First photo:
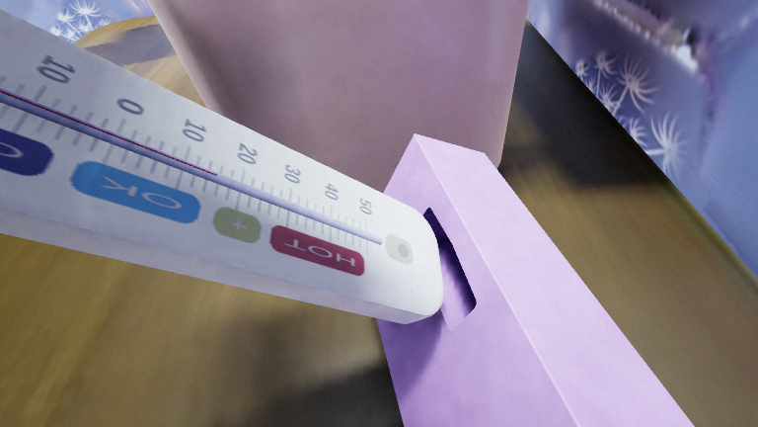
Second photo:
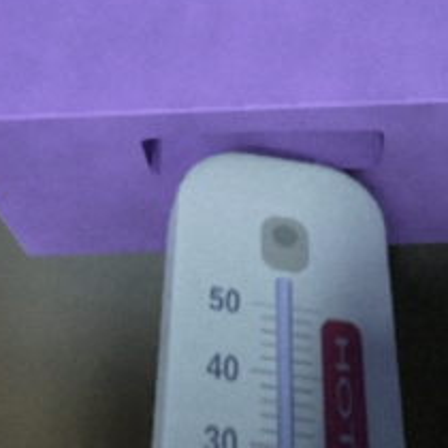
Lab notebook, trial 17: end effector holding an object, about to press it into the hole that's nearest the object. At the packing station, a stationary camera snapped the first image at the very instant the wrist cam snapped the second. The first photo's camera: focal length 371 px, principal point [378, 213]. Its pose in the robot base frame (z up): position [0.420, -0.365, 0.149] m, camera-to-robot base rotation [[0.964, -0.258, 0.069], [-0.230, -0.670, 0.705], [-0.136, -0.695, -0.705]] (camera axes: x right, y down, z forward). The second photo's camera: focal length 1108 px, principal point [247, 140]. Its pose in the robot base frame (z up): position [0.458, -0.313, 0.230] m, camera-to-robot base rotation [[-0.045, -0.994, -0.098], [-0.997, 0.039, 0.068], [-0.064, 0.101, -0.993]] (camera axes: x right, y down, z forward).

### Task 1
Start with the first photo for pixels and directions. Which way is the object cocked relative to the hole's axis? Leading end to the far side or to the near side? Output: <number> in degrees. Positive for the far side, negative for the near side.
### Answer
+12
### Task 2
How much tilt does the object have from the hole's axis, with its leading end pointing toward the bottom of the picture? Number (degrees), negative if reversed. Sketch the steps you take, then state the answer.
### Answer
Leading end at [430, 270]
50 mm back along its center line: [262, 210]
If it were straight, that would be at [241, 252]
The difference has a component of 42.5 px toward the top of the picture
At about 4.79 px/mm, that's 42.5 / 4.79 = 8.9 mm
Its tail end leans asin(8.9 / 50) = 10° that way, so its leading end points toward the bottom of the picture
=> +10
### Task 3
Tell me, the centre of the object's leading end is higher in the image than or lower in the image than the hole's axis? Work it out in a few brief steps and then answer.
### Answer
Leading end at [430, 270], hole at [440, 262]
Gap along the axis ≈ 2.9 mm
Pushed straight in, it lands at [439, 271]
Its miss has a component of 9.0 px toward the bottom of the picture
Scale that way ≈ 3.6 px/mm
Offset = 9.0 / 3.6 = 2.5 mm
=> lower
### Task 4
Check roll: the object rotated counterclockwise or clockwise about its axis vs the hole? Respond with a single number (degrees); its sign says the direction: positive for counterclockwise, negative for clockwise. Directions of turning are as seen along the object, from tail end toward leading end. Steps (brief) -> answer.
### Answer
Across its leading end, its midline runs from [426, 237] to [435, 308]
Matched to the hole, that would run from [418, 243] to [444, 302]
So it's rolled about 17° clockwise
=> -17
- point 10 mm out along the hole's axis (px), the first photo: [409, 259]
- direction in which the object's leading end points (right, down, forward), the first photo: [0.75, 0.33, 0.57]
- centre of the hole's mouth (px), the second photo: [263, 152]
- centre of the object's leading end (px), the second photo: [276, 173]
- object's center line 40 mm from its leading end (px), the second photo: [278, 416]
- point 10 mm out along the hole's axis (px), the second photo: [264, 213]
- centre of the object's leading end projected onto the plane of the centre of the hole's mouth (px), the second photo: [276, 156]
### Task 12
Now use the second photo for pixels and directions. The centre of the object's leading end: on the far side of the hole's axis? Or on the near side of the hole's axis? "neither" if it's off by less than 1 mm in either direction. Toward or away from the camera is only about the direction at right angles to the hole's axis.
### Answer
far side
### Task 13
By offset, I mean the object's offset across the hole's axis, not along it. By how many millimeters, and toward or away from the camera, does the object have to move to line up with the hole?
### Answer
1.6 mm toward the camera.
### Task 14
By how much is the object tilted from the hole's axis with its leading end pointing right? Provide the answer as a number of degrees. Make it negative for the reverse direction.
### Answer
0
